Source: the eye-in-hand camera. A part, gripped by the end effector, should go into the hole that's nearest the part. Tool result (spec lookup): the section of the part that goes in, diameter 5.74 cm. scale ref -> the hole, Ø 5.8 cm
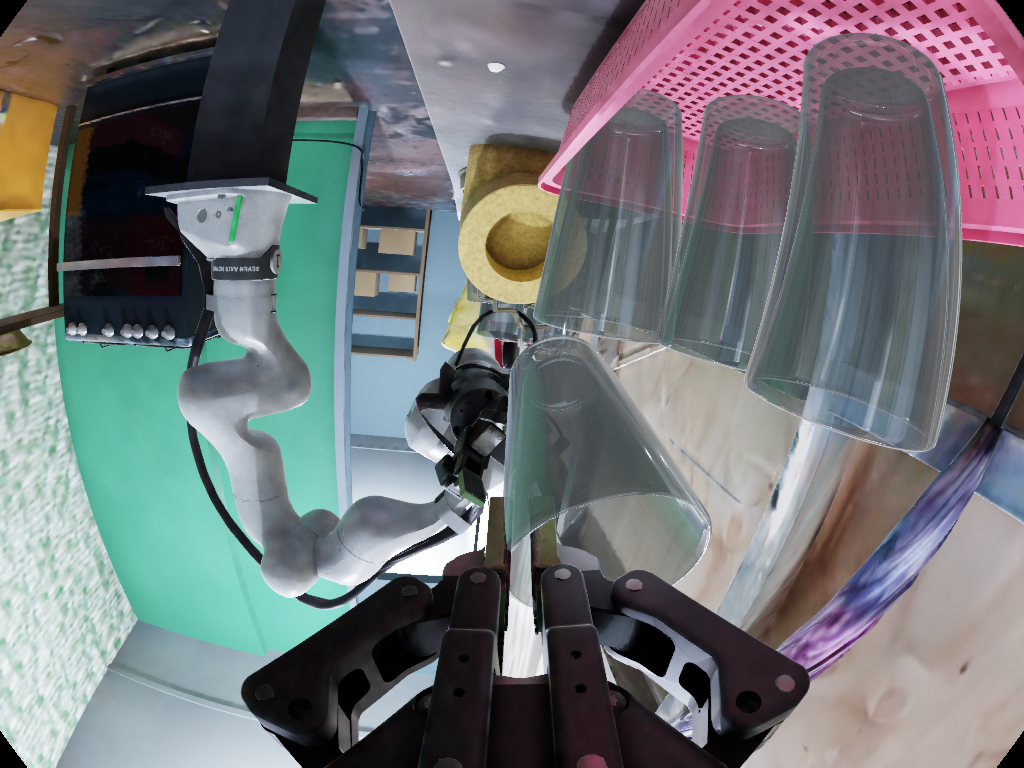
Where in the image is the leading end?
[558, 377]

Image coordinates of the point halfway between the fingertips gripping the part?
[521, 522]

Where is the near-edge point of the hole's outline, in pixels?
[512, 212]

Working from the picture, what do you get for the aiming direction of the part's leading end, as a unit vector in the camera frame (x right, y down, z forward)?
[-0.06, -0.53, 0.84]

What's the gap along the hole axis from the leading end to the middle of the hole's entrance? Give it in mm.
122 mm

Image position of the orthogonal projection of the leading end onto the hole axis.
[551, 332]

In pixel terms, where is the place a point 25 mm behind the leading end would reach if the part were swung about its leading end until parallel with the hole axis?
[566, 408]

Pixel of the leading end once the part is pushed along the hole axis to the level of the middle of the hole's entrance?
[530, 282]

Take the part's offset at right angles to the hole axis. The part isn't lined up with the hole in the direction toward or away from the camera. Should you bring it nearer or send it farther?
Nearer

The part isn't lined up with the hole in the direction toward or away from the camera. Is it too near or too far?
Too far

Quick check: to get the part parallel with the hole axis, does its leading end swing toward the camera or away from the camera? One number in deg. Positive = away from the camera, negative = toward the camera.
-7
